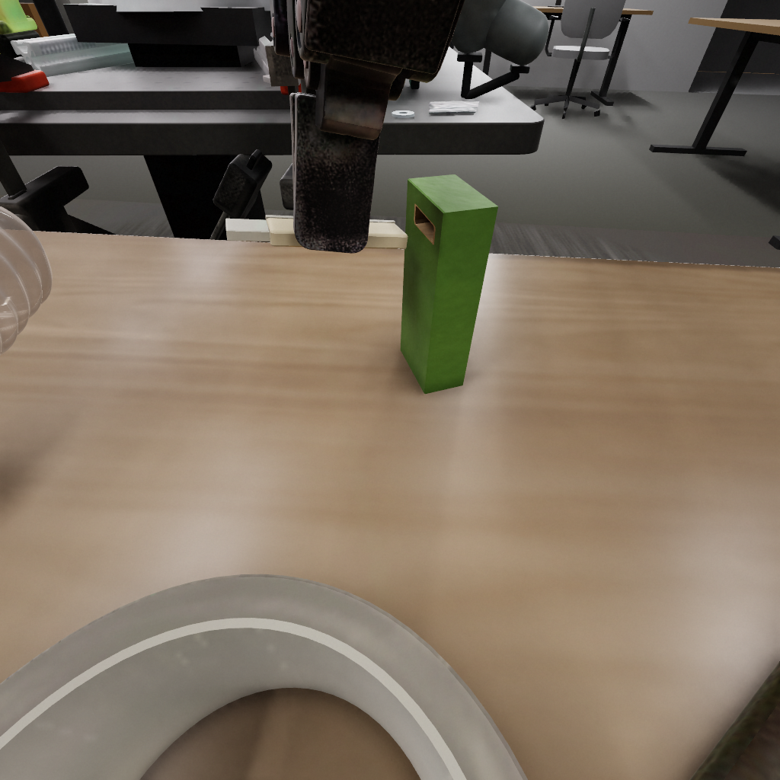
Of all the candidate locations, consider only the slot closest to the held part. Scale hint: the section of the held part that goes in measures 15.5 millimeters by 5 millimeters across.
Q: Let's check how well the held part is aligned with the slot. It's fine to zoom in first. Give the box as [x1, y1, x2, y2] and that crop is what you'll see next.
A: [210, 120, 510, 420]
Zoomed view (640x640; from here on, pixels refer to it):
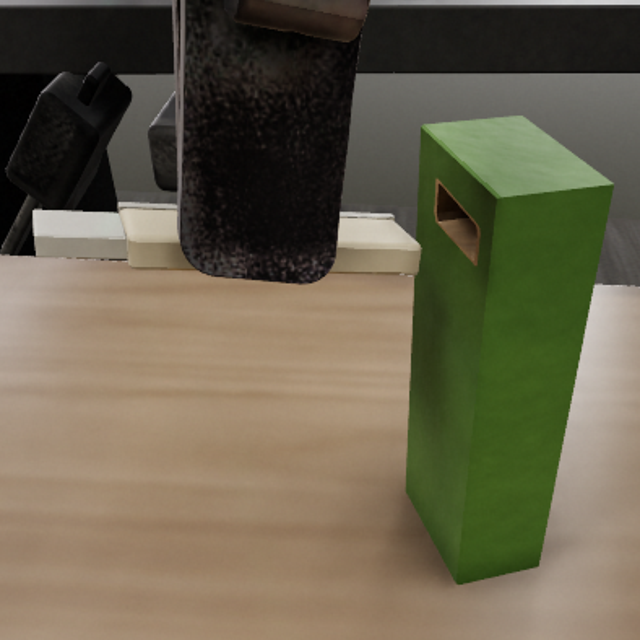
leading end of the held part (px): (405, 243)
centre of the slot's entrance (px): (456, 221)
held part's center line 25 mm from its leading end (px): (251, 239)
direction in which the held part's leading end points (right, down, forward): [0.94, -0.10, 0.33]
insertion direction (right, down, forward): [0.95, -0.21, 0.23]
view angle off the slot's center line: 68°
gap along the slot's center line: 6.8 mm
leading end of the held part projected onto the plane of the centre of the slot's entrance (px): (444, 238)

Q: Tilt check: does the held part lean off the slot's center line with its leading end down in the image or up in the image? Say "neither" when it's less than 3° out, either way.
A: down

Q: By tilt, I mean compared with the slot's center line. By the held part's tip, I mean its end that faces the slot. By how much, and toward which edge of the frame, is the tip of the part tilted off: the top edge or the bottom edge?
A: 8° toward the bottom edge

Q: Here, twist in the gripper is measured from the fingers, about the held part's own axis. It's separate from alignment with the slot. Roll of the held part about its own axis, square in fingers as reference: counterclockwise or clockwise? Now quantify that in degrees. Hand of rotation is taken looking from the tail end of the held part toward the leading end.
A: 1° counterclockwise

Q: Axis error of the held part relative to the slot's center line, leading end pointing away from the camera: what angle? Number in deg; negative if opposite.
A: 3

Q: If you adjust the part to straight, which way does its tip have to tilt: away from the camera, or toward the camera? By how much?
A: Toward the camera, 3 degrees

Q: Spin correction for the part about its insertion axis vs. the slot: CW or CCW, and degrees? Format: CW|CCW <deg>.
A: CW 6

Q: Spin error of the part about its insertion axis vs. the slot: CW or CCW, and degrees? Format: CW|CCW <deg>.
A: CCW 6

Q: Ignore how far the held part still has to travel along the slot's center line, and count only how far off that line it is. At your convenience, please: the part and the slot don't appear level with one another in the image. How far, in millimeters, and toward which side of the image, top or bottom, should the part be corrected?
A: Toward the top, 2.4 mm

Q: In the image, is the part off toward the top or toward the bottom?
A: Bottom

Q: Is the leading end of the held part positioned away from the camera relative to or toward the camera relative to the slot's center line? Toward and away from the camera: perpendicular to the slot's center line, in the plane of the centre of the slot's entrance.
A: away
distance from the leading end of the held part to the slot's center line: 6.0 mm
